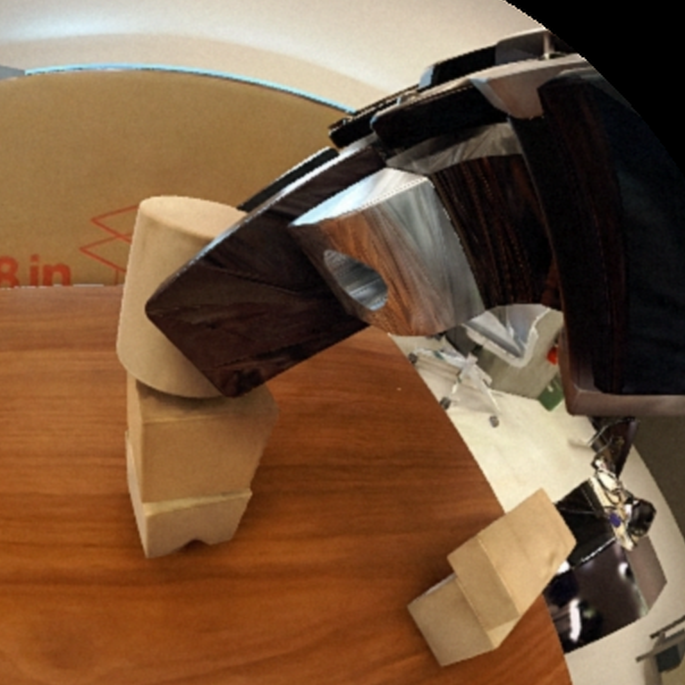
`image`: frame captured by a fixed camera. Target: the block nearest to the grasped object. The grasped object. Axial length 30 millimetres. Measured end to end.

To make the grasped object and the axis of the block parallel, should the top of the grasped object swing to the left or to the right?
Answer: Left
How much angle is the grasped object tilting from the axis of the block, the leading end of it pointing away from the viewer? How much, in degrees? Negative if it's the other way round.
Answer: 0
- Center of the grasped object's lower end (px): (183, 353)
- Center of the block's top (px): (198, 369)
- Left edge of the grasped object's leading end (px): (118, 339)
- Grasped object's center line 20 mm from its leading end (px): (207, 268)
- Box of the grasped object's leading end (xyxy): [116, 318, 247, 399]
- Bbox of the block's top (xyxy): [127, 334, 283, 422]
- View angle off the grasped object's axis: 55°
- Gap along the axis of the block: 3.7 mm
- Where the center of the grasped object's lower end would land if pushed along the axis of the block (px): (181, 367)
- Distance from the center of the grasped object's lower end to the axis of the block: 3.8 mm
